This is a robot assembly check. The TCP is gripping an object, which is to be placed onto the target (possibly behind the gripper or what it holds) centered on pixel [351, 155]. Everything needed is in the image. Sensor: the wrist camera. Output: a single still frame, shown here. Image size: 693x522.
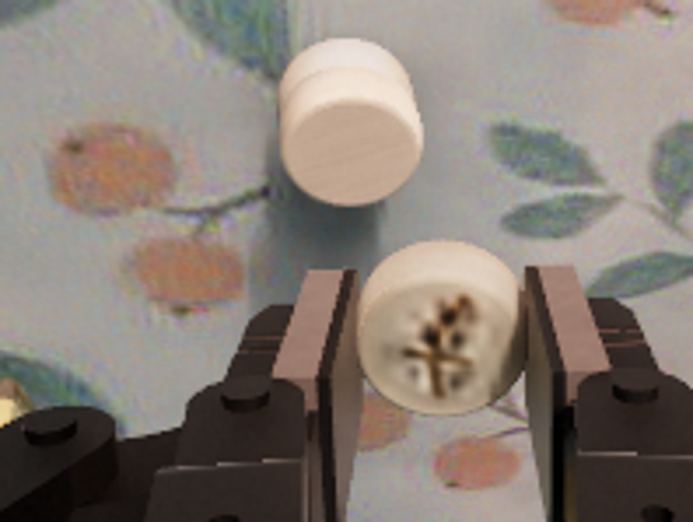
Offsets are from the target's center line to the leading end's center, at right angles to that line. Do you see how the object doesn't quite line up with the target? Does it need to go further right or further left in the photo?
It needs to go further left.
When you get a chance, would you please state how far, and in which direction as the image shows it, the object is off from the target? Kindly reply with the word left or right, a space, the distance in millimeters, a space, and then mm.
right 11.9 mm
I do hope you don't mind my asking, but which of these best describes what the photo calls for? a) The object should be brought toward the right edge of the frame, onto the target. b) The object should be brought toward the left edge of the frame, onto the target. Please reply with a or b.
b
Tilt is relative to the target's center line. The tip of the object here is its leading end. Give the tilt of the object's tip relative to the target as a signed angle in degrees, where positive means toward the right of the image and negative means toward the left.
+5.0°
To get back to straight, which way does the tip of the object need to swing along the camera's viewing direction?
Toward the camera
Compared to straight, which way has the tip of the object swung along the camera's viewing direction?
Away from the camera
